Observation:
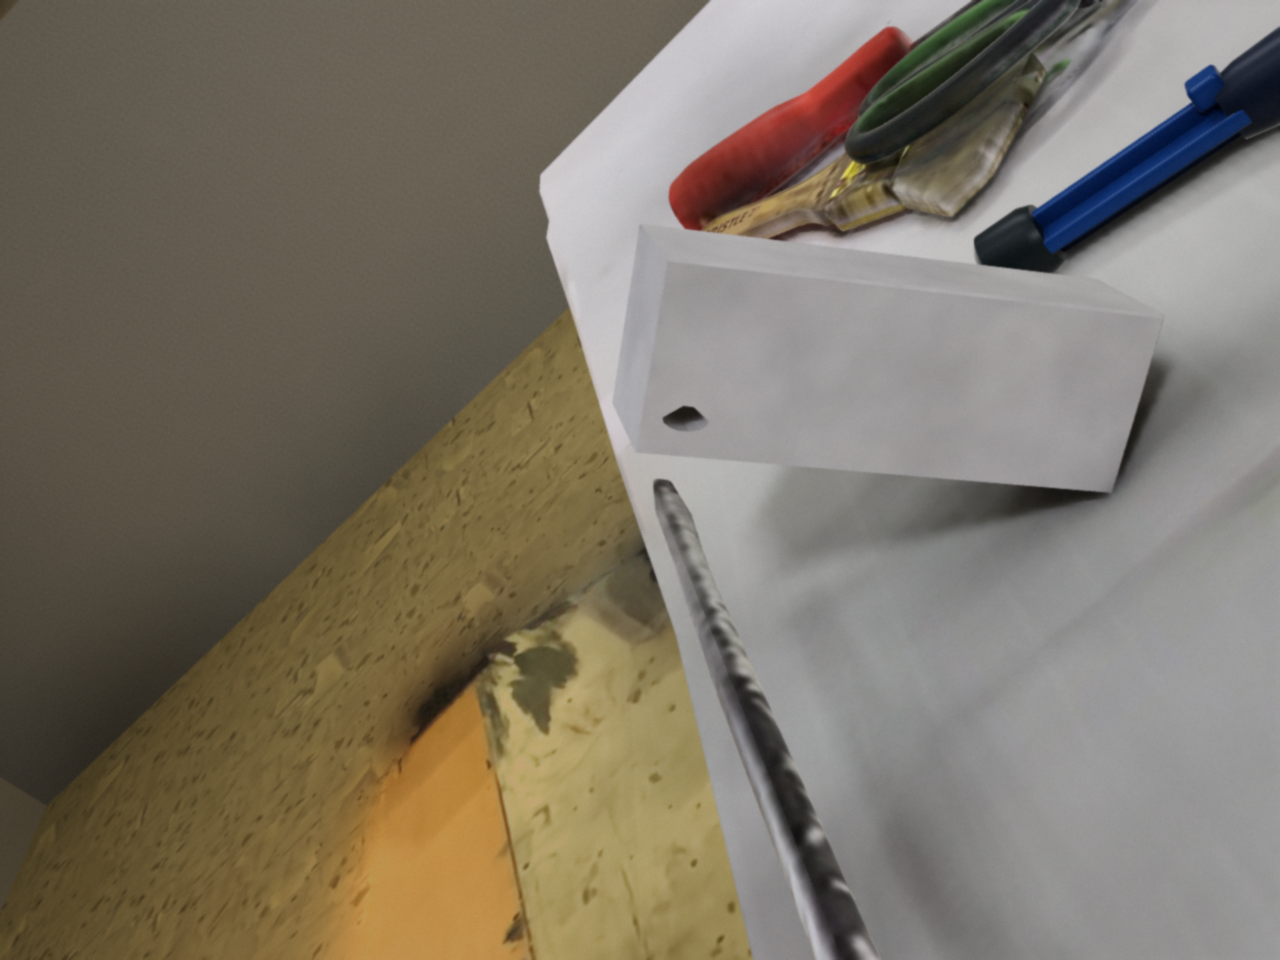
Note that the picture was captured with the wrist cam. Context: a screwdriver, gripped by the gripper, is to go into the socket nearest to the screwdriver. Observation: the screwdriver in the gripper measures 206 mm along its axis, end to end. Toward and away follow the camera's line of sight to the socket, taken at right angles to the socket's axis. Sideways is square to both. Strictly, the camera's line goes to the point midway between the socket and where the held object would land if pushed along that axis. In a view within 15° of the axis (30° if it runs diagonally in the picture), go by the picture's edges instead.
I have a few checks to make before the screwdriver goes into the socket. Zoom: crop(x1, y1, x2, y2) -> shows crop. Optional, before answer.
crop(580, 370, 800, 590)
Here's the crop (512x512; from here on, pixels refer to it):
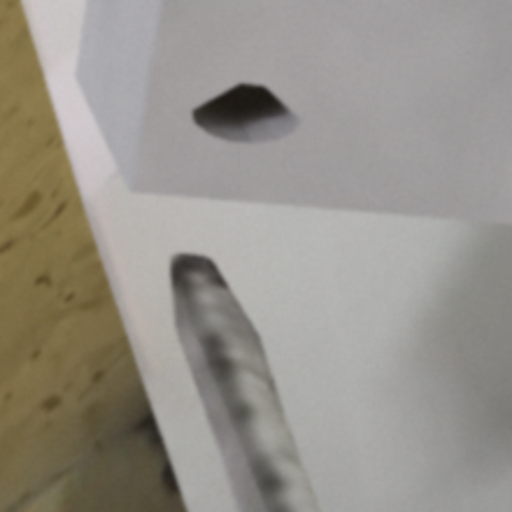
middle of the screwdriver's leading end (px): (190, 259)
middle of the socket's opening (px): (247, 113)
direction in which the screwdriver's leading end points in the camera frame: [-0.12, -0.37, 0.92]
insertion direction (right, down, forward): [-0.17, -0.38, 0.91]
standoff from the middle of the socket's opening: 10.2 mm
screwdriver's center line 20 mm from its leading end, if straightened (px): (248, 378)
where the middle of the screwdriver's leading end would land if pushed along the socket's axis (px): (163, 205)

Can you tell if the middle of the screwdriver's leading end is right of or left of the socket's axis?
left

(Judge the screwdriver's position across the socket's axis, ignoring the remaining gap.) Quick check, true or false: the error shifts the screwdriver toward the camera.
False

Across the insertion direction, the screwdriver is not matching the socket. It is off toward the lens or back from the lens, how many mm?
Back from the lens, 3.2 mm.

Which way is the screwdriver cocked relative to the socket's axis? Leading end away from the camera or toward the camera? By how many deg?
2° away

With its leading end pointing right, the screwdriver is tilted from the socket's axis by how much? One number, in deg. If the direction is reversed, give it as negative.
2

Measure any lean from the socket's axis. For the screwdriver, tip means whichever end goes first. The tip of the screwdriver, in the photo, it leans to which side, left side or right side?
right
